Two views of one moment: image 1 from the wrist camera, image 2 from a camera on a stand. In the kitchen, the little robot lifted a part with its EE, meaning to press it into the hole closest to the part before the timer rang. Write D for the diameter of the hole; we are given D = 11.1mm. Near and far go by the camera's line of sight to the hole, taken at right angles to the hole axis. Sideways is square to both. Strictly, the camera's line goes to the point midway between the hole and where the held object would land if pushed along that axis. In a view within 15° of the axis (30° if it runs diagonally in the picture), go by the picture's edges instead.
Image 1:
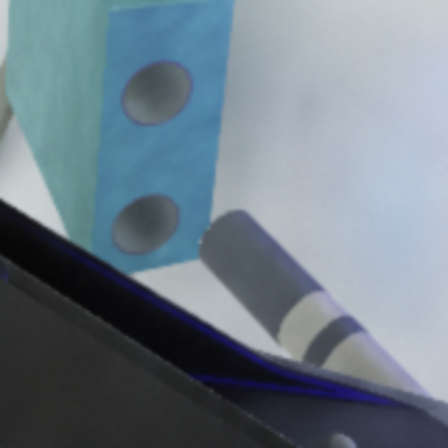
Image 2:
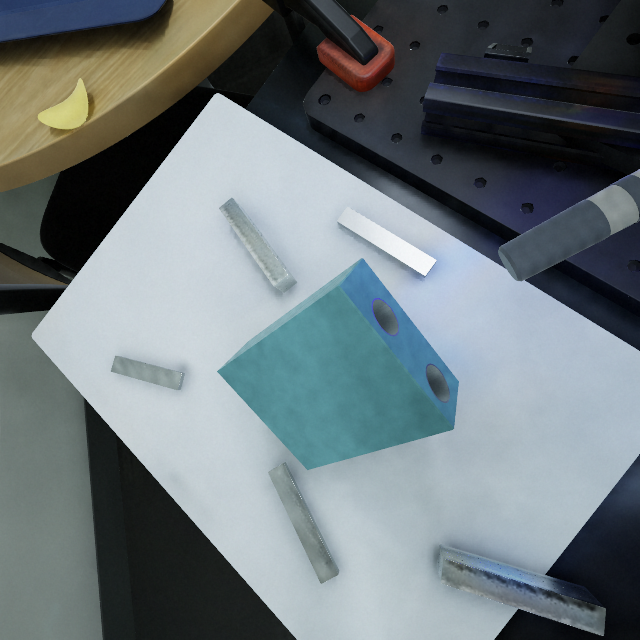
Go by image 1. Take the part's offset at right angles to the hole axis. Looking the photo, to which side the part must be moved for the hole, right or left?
Right
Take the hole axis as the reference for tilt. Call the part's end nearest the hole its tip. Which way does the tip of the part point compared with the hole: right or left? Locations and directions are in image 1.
Left
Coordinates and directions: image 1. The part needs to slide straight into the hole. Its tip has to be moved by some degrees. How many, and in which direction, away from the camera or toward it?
13 degrees, away from the camera.
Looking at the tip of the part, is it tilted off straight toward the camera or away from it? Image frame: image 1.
Toward
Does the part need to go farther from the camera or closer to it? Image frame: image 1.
Closer to the camera, by 2.0 mm.
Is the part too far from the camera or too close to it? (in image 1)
Too far from the camera, by 2.0 mm.
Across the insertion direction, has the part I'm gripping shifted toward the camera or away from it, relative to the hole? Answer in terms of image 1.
It has shifted away from the camera.
